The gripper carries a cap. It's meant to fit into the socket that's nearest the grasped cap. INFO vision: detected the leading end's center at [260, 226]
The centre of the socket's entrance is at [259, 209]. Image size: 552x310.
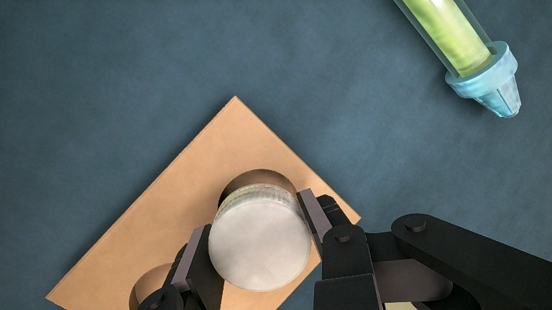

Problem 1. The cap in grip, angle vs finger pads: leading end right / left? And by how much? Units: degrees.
Right, 1°
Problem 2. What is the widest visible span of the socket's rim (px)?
84 px
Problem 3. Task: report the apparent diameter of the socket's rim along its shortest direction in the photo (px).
77 px
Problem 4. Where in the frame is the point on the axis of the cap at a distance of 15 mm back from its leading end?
[260, 243]
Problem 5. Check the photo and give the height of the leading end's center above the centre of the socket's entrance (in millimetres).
19.9 mm
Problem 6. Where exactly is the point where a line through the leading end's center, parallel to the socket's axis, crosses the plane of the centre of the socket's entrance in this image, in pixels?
[254, 209]
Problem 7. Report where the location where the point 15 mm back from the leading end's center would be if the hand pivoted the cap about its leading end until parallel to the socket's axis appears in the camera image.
[266, 242]
